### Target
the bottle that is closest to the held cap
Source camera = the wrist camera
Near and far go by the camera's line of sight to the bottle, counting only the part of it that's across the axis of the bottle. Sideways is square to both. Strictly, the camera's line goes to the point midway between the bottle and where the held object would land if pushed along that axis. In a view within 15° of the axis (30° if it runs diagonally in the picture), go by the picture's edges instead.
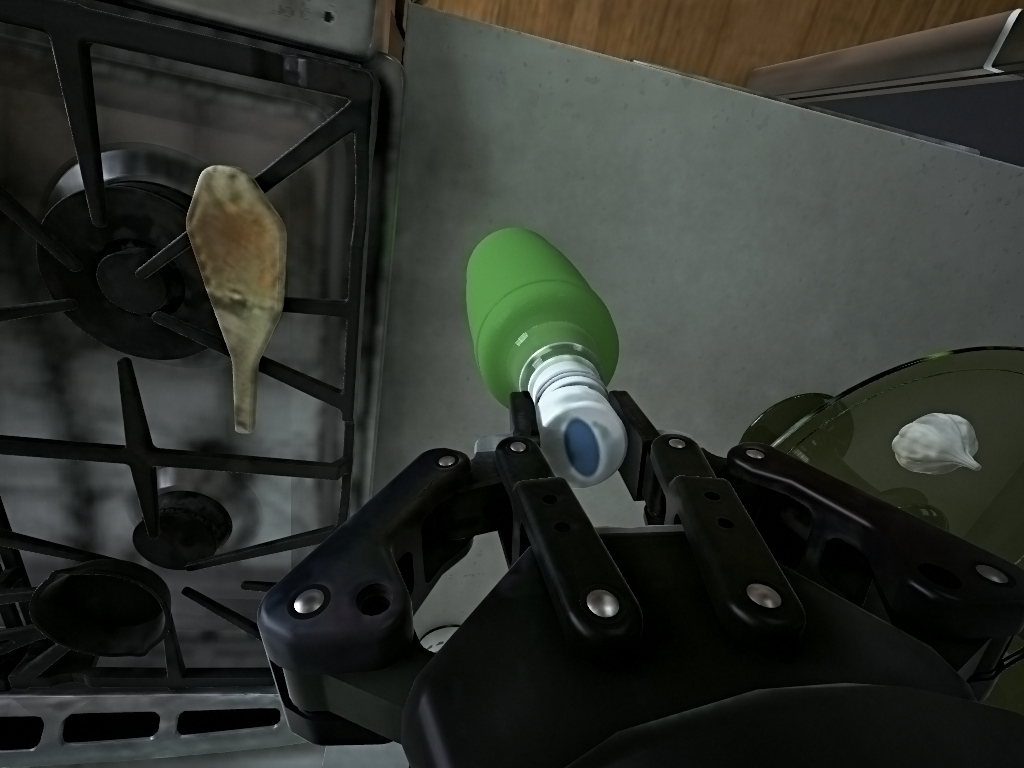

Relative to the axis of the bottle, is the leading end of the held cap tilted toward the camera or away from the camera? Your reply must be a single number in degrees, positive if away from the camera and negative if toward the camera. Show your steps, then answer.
Leading end at (571, 427)
10 mm back along its center line: (577, 438)
If it were straight, that would be at (579, 443)
The difference has a component of 4.3 px toward the camera
At about 2.5 px/mm, that's 4.3 / 2.5 = 1.7 mm
Its tail end leans asin(1.7 / 10) = 10° that way, so its leading end points away from the camera
Final answer: 10
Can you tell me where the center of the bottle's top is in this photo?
(575, 413)
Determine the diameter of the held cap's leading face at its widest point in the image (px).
88 px
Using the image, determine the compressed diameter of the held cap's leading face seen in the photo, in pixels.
79 px
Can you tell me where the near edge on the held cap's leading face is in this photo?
(554, 389)
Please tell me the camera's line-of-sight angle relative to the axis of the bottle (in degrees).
34°
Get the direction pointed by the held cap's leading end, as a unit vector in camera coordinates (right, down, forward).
[-0.07, -0.30, 0.95]
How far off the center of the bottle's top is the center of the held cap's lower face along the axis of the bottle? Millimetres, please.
6.7 mm
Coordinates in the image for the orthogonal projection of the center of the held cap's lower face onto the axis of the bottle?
(580, 423)
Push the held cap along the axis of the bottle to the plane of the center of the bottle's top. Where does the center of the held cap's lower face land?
(567, 417)
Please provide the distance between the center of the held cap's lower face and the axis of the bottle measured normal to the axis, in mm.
3.1 mm
